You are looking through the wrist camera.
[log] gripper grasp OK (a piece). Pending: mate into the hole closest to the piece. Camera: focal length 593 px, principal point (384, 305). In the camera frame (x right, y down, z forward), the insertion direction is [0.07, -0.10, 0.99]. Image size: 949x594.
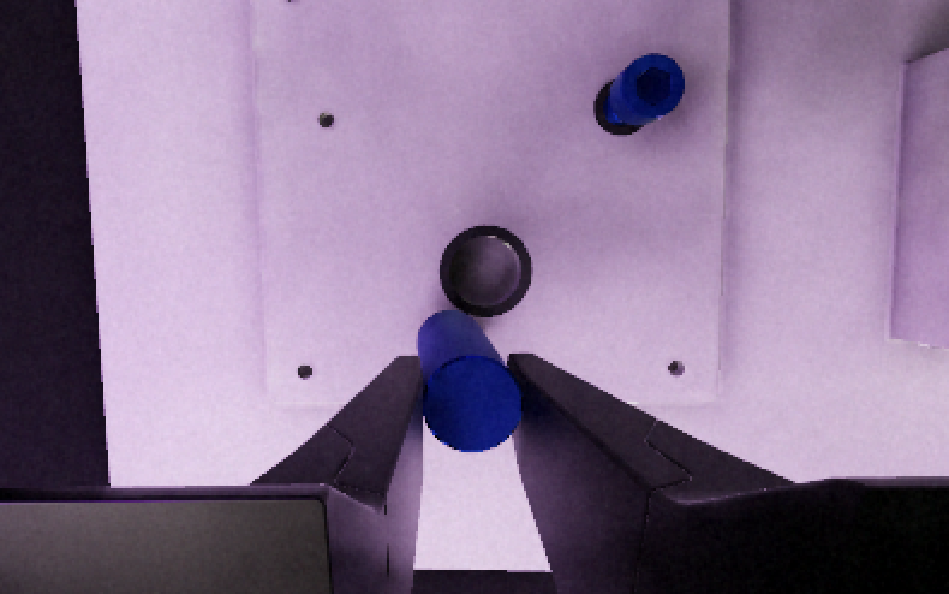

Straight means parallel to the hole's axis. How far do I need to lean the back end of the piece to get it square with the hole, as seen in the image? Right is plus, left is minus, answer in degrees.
-2.0°

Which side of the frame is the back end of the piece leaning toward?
Right

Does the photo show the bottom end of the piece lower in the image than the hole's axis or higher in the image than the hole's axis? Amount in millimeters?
16.9 mm lower

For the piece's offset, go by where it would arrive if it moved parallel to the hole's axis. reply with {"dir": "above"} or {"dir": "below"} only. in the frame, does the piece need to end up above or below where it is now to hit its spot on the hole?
{"dir": "above"}

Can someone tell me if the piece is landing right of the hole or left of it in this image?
It's landing left of it.

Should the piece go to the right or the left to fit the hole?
It should go to the right.

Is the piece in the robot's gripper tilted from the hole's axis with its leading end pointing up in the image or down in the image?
Up

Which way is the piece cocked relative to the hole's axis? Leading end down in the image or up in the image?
Up
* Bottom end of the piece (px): (450, 342)
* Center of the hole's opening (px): (485, 271)
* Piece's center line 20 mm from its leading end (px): (457, 362)
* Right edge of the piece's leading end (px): (483, 342)
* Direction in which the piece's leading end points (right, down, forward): [0.04, -0.14, 0.99]
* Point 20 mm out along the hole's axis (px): (495, 275)
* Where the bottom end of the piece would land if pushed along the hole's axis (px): (449, 340)
